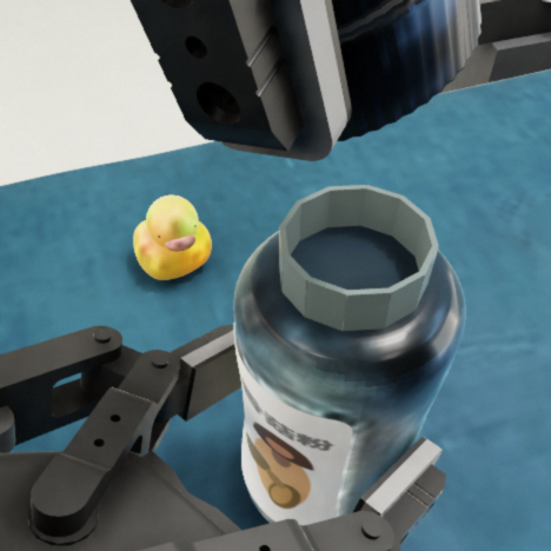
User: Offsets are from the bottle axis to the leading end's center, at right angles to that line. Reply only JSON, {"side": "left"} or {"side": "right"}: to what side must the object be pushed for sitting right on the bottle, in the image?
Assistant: {"side": "right"}
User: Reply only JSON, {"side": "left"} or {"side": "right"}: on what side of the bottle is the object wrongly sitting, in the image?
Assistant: {"side": "left"}
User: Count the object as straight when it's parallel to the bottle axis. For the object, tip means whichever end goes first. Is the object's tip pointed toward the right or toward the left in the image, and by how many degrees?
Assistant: Toward the right, 20°
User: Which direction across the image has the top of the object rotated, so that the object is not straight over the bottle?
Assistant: Left
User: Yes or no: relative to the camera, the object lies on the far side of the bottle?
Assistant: No
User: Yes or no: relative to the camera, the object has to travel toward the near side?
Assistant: No
